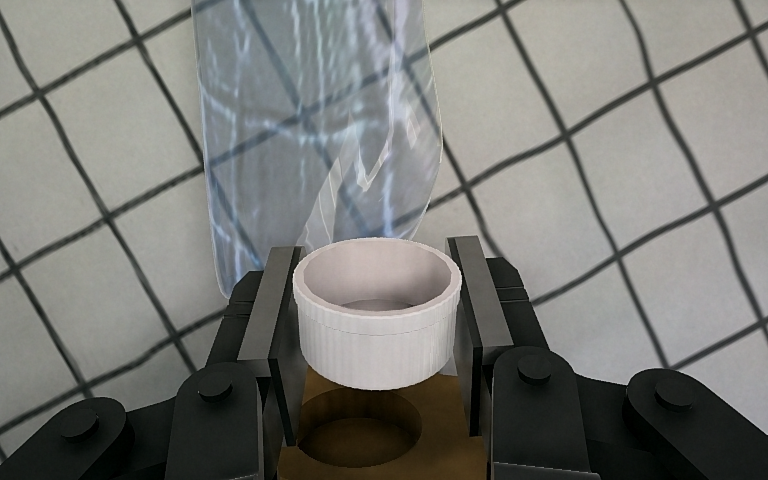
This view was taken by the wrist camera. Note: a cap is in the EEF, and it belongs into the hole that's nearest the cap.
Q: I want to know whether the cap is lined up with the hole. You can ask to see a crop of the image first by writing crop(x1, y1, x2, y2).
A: crop(230, 160, 550, 480)
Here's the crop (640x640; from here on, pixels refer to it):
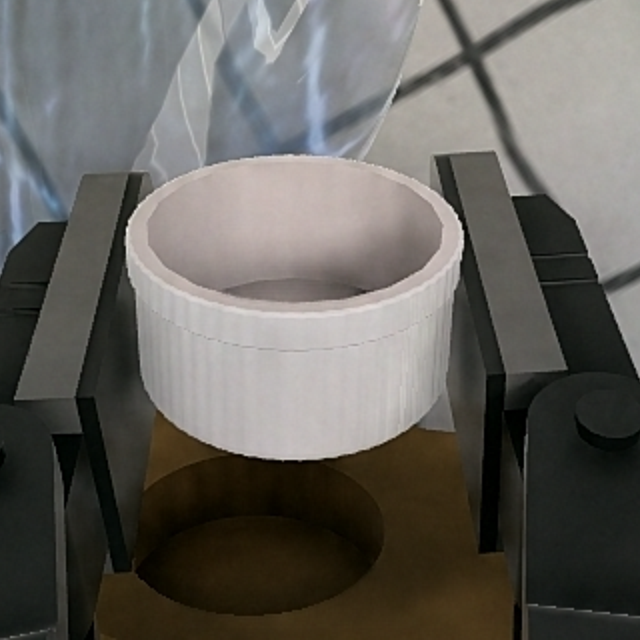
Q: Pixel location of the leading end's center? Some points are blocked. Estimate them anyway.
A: (294, 366)
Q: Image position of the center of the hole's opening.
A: (253, 525)
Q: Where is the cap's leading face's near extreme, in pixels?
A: (297, 468)
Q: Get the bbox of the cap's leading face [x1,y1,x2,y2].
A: [141, 286, 445, 468]
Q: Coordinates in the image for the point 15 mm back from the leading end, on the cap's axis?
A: (294, 237)
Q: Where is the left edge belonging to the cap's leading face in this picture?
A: (141, 367)
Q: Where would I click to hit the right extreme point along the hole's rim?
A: (384, 523)
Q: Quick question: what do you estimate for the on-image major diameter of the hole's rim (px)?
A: 262 px
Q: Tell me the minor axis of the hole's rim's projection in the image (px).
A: 162 px
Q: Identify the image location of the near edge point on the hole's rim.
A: (251, 615)
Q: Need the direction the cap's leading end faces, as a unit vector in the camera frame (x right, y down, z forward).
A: [-0.01, 0.91, 0.42]
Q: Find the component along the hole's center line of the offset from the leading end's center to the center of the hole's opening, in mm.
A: 29 mm
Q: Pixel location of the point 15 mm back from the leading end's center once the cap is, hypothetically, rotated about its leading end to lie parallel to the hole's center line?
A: (295, 228)
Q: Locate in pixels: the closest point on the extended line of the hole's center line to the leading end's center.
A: (252, 305)
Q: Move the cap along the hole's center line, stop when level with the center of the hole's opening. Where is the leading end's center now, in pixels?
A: (292, 606)
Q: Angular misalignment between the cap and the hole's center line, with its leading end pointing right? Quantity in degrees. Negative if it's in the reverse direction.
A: 0
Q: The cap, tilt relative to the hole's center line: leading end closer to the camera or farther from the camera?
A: farther
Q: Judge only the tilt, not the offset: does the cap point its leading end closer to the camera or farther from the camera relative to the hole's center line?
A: farther
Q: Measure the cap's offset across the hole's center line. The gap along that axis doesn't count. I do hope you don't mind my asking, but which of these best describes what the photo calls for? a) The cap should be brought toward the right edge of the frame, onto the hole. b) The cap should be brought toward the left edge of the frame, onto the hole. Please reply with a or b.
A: b
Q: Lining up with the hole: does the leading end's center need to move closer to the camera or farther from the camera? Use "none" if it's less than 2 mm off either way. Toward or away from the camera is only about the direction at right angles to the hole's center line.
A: farther
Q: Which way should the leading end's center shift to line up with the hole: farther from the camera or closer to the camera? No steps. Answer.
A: farther
